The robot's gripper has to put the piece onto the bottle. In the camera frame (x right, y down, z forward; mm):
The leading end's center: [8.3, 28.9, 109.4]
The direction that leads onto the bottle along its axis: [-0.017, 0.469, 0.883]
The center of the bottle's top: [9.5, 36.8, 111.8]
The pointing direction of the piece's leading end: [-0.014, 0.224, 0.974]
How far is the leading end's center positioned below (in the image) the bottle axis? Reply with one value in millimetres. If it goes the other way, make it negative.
-6
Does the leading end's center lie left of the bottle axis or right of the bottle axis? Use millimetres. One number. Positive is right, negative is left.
-1
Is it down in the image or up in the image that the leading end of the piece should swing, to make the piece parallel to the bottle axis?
Down
